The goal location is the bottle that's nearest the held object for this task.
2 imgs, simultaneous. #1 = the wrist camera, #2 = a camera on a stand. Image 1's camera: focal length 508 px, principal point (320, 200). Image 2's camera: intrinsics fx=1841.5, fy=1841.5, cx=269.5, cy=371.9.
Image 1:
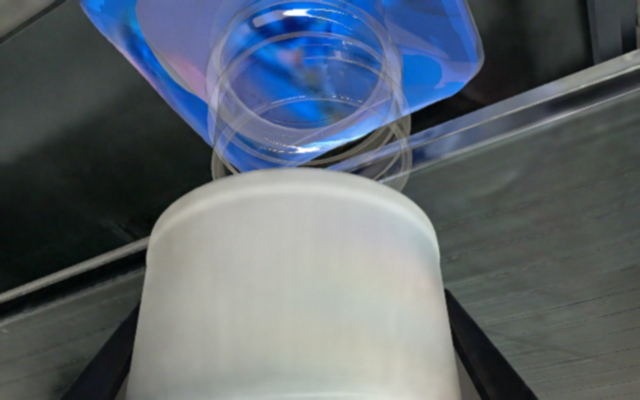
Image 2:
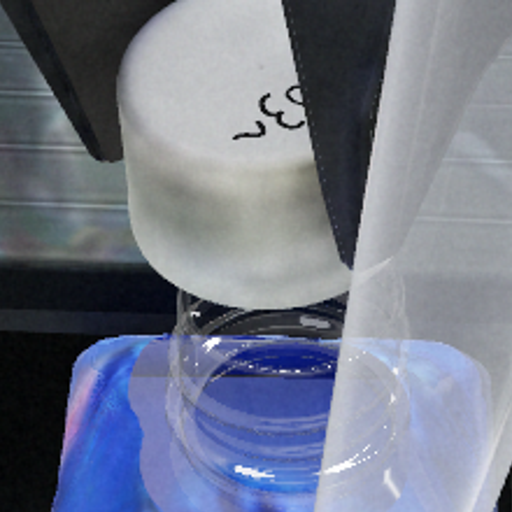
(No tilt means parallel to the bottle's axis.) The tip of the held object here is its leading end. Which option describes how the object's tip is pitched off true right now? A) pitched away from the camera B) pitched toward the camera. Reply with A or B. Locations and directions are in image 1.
B
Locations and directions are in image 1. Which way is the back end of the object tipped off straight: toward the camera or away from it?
The back end is tipped away from the camera.
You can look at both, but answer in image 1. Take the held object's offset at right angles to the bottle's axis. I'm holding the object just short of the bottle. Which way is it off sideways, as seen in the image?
Left.
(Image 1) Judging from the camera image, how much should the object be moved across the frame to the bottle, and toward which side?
2.9 mm toward the right
